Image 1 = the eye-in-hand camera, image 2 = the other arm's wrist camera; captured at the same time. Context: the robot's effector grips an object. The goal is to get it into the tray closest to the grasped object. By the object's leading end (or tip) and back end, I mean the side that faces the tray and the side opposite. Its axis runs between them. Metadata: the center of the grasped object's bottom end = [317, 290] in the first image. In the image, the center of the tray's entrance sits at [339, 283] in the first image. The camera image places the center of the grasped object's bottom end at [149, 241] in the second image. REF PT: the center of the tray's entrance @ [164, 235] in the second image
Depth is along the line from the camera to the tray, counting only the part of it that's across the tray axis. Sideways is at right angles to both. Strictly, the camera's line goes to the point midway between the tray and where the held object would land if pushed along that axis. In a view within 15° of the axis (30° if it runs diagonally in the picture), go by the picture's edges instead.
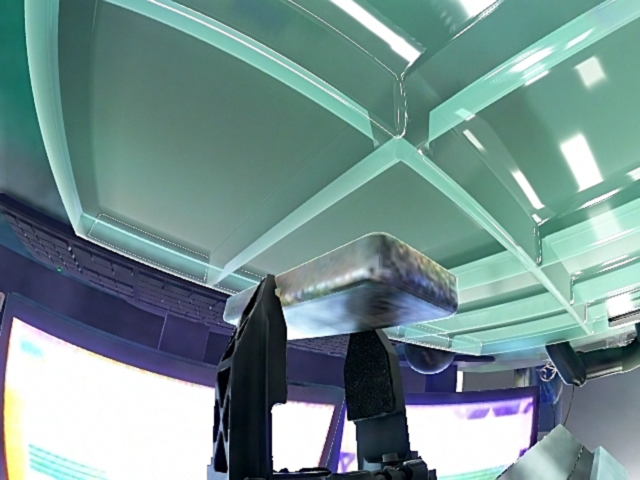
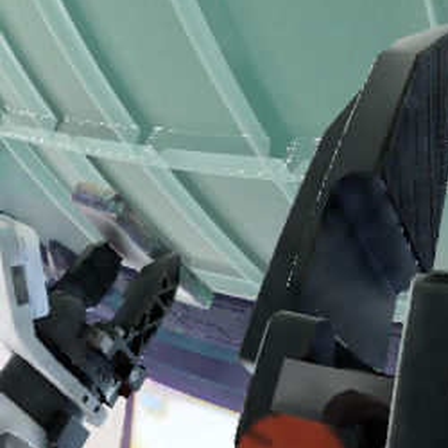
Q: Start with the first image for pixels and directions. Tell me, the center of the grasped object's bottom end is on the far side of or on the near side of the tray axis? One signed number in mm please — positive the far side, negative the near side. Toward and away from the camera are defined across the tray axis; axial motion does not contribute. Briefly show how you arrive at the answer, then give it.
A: The first image: leading end at [317, 290], tray at [339, 283]
The second image: leading end at [149, 241], tray at [164, 235]
Let g be the gap along the axis, d the offset away from the first image's camera, and s the offset to the right in the first image
s ≈ -9.4 mm
In the first image it looks 4.3 mm out along the axis: 0.94 g + 0.33 d + 0.01 s = 4.3
In the second image it looks -7.7 mm across the axis (right is positive): 0.99 d + 0.13 s = -7.7
Solving: g = 7.0 mm, d = -6.5 mm
So: -6.5

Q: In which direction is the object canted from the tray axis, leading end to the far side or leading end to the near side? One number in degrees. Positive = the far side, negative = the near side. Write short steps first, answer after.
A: Leading end at [317, 290]
10 mm back along its center line: [314, 312]
If it were straight, that would be at [314, 312]
The difference has a component of 0.1 px to the near side
At about 0.54 px/mm, that's 0.1 / 0.54 = 0.2 mm
Its back end leans asin(0.2 / 10) = 1° that way, so its leading end points to the far side
So: 1

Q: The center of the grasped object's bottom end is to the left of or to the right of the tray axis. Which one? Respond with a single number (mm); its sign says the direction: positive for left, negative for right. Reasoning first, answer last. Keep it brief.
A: Leading end at [317, 290], tray at [339, 283]
Gap along the axis ≈ 7.0 mm
Pushed straight in, it lands at [319, 275]
Its miss has a component of 20.6 px left
Scale that way ≈ 2.18 px/mm
Offset = 20.6 / 2.18 = 9.4 mm
So: 9.4

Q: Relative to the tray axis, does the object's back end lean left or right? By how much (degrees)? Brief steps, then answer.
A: Leading end at [317, 290]
10 mm back along its center line: [314, 312]
If it were straight, that would be at [314, 312]
The difference has a component of 0.0 px right
At about 2.34 px/mm, that's 0.0 / 2.34 = 0.0 mm
Its back end leans asin(0.0 / 10) = 0° that way
So: 0 degrees

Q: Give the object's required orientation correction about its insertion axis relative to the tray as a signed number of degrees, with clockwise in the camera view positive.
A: -2°
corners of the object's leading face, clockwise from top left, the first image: [227, 296], [380, 224], [460, 275], [291, 317]
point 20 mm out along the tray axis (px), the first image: [334, 324]
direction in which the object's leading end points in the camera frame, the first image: [0.13, -0.87, 0.48]
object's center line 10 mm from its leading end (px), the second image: [143, 254]
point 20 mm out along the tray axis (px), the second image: [153, 262]
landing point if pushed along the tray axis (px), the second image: [153, 232]
